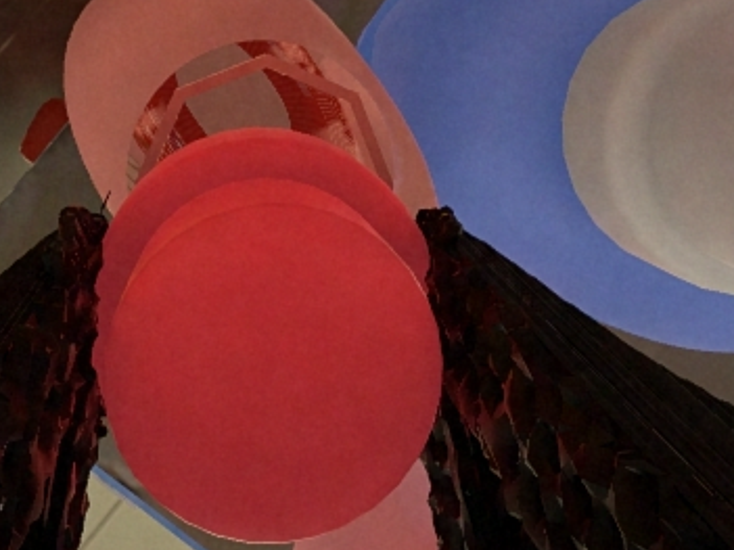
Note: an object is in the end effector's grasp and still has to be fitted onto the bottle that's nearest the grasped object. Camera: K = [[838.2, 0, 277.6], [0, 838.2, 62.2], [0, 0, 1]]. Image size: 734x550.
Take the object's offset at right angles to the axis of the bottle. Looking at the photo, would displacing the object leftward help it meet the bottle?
No
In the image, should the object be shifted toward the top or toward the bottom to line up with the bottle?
Toward the top
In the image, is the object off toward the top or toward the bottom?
Bottom
